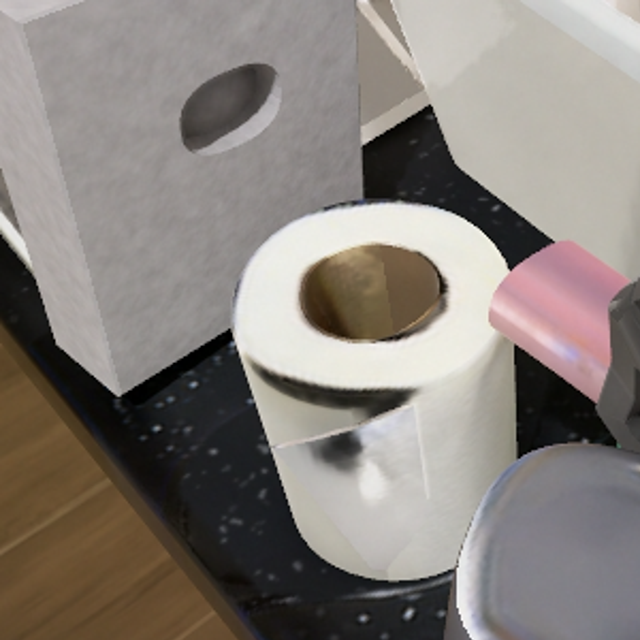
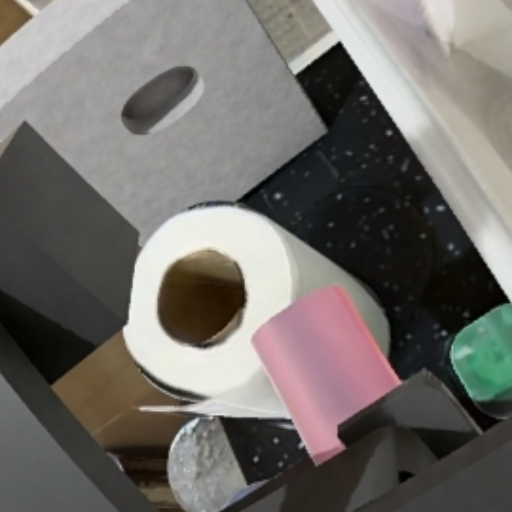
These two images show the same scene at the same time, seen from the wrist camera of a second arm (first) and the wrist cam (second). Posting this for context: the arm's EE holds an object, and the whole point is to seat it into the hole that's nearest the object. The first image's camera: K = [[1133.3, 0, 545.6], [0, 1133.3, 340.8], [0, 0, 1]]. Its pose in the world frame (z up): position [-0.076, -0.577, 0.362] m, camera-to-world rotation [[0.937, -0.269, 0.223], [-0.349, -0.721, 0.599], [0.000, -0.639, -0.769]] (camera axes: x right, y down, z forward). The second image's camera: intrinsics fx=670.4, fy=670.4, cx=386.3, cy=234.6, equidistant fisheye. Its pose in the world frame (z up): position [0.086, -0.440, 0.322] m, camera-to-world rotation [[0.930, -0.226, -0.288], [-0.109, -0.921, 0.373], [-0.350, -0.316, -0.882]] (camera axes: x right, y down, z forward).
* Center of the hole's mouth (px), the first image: [232, 109]
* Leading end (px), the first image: [534, 284]
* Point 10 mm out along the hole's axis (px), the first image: [253, 122]
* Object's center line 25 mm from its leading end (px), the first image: [603, 333]
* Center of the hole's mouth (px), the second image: [162, 101]
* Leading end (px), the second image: [298, 318]
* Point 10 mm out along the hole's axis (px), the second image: [170, 114]
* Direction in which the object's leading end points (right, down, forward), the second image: [-0.50, -0.73, 0.47]
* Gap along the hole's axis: 124 mm
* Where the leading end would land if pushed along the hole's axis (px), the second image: [159, 93]
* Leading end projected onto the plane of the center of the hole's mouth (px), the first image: [233, 95]
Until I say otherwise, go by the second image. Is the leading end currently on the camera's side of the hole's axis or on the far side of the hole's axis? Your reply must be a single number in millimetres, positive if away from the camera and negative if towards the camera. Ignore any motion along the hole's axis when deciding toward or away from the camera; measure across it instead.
-5
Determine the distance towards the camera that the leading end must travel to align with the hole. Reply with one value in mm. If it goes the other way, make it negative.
-5
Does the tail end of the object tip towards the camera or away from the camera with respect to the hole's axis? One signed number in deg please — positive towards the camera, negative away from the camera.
-1
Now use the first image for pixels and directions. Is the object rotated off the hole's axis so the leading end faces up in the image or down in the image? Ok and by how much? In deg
Up, 3 degrees
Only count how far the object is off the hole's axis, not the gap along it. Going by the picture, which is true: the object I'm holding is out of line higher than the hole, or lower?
higher
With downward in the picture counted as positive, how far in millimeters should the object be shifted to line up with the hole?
+4 mm
